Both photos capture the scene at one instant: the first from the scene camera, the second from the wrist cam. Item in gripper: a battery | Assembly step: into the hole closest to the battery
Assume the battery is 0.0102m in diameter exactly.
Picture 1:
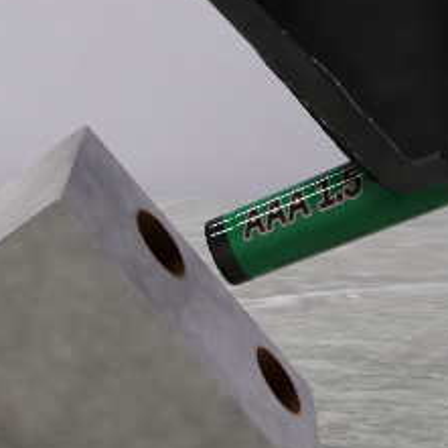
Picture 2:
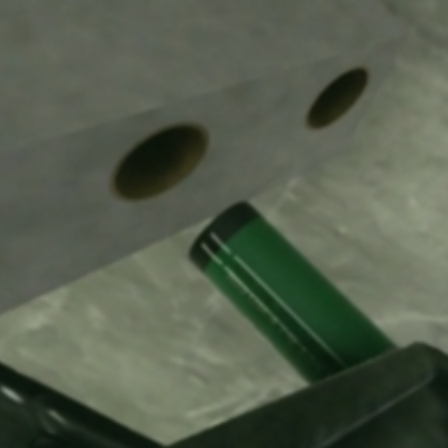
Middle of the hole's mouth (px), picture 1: x=160, y=242
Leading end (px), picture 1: x=217, y=254
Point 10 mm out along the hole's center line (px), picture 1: x=215, y=207
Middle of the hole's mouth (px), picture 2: x=161, y=163
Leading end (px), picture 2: x=215, y=227
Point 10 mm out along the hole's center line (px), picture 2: x=210, y=228
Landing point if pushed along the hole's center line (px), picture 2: x=182, y=184
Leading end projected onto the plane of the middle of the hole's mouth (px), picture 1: x=175, y=281
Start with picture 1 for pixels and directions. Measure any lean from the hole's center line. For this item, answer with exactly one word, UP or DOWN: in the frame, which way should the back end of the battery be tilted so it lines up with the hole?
UP
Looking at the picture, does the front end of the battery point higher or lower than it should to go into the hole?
higher
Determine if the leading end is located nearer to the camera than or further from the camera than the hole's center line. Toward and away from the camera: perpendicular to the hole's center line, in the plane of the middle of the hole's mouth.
Nearer
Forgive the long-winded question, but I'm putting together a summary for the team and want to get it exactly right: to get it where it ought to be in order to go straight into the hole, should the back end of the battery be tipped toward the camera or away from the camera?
Toward
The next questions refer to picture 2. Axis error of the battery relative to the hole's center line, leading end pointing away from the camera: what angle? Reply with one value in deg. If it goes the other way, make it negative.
-6
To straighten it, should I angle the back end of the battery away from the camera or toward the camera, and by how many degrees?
Toward the camera, 6 degrees
